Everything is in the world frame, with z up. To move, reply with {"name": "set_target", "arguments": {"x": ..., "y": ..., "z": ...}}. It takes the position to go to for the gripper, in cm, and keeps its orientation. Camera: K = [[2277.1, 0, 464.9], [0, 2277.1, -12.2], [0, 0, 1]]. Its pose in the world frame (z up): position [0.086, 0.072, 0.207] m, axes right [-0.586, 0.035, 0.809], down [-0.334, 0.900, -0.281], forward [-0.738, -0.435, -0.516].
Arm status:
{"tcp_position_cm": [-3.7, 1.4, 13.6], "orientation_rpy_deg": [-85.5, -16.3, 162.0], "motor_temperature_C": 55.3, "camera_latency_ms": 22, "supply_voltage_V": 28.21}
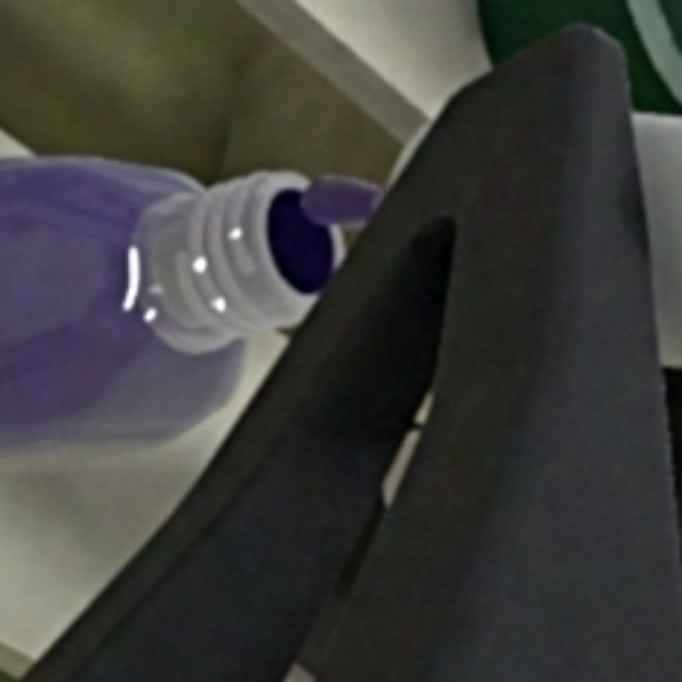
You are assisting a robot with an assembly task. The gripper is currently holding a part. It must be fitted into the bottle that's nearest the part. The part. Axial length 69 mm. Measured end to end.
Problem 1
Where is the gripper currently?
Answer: [-3.7, 1.4, 13.6]
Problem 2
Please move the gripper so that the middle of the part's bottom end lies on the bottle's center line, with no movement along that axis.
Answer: {"name": "set_target", "arguments": {"x": -3.8, "y": 1.7, "z": 13.6}}
